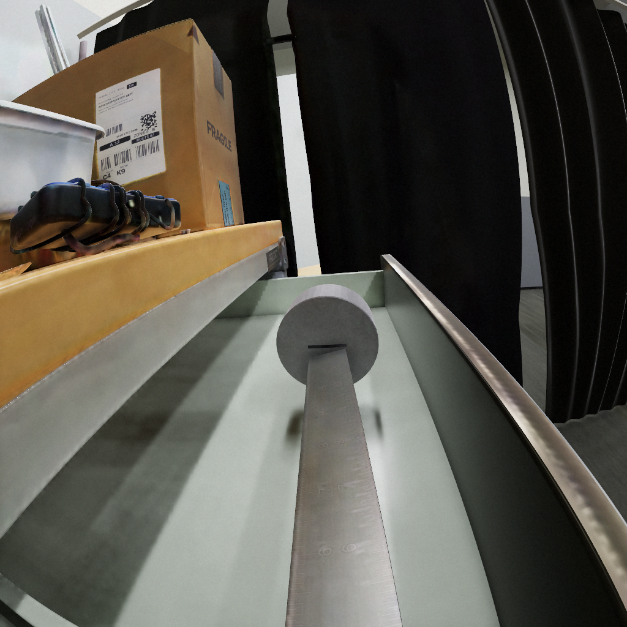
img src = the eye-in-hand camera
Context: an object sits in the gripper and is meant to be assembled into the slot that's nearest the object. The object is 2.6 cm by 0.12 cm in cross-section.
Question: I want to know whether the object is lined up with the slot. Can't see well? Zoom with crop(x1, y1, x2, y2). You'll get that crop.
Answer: crop(290, 310, 440, 460)
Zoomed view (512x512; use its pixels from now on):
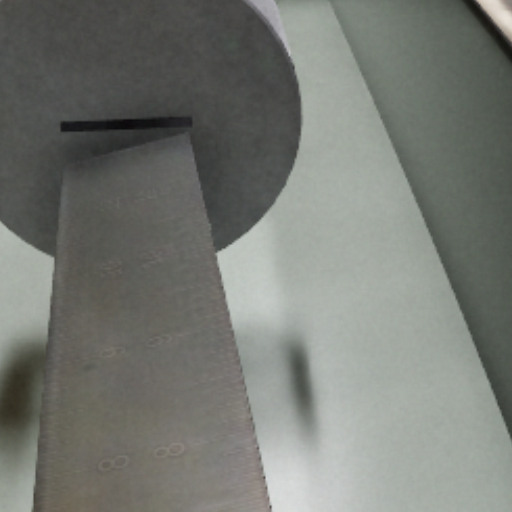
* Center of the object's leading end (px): (125, 151)
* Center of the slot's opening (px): (125, 124)
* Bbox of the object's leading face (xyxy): [62, 131, 189, 170]
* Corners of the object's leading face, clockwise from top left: (62, 165), (188, 131), (189, 137), (64, 170)
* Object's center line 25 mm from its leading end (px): (129, 200)
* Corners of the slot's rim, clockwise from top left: (59, 122), (191, 116), (192, 126), (60, 132)
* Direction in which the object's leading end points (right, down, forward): [0.02, -0.23, 0.97]
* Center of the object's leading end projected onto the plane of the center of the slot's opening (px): (128, 133)
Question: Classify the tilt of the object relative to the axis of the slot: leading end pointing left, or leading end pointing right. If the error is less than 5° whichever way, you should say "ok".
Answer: ok
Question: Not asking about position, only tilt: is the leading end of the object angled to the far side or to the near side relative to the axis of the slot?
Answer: Far side
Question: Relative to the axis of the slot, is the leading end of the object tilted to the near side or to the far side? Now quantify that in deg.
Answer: 5° to the far side
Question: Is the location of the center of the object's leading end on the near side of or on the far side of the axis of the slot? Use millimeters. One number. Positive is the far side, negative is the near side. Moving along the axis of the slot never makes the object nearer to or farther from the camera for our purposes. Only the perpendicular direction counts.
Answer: 2.0
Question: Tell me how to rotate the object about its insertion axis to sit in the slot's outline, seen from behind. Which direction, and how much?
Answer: Clockwise, 11 degrees
